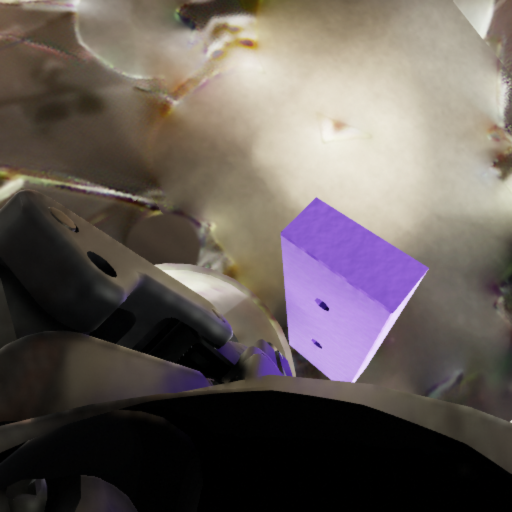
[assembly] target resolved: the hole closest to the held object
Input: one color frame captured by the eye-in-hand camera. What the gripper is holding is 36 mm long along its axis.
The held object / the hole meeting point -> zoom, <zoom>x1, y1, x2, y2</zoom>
<zoom>250, 280, 350, 380</zoom>
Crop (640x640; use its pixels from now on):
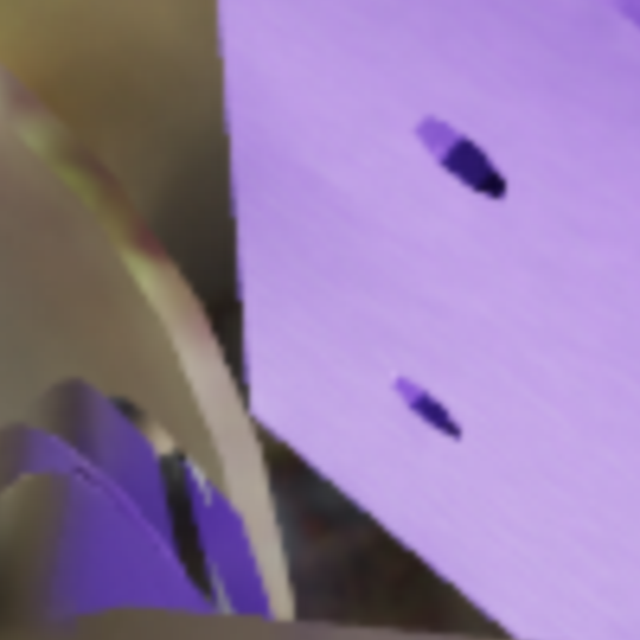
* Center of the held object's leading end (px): (141, 425)
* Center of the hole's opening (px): (459, 156)
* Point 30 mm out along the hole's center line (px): (150, 506)
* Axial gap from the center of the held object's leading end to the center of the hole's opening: 26.5 mm
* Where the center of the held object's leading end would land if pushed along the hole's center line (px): (409, 125)
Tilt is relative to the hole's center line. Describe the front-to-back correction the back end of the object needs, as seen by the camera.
Leaning away from the camera
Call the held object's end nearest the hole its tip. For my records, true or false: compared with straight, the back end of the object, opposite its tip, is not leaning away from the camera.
True
